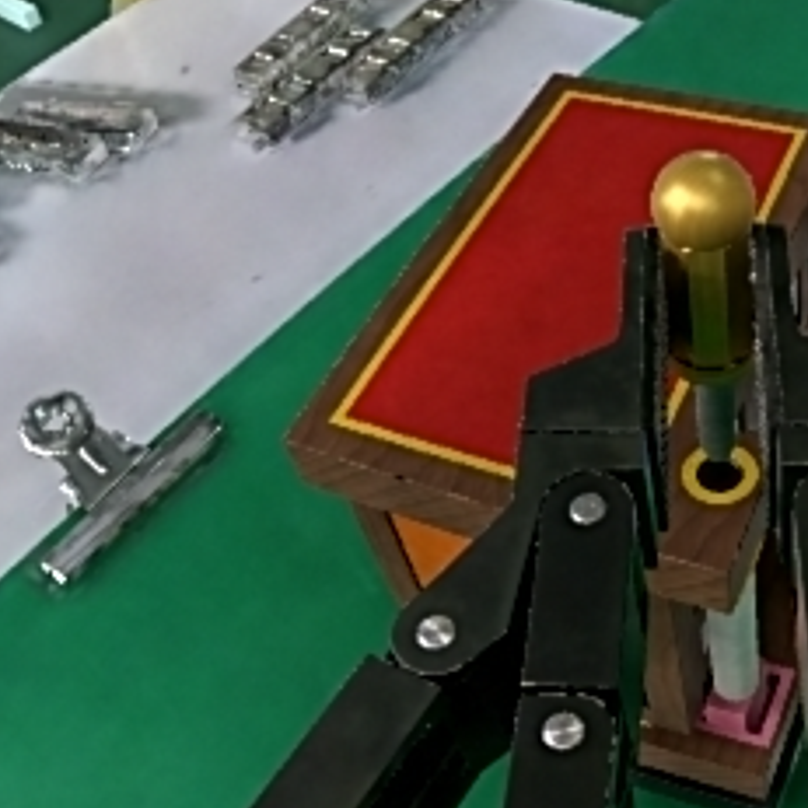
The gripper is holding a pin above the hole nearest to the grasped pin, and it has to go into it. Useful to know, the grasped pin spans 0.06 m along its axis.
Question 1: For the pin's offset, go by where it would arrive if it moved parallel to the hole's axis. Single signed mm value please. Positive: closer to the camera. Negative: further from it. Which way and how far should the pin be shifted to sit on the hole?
-3
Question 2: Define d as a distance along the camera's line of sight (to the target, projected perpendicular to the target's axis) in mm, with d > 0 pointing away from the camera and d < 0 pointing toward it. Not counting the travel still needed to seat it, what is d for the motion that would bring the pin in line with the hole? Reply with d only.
3
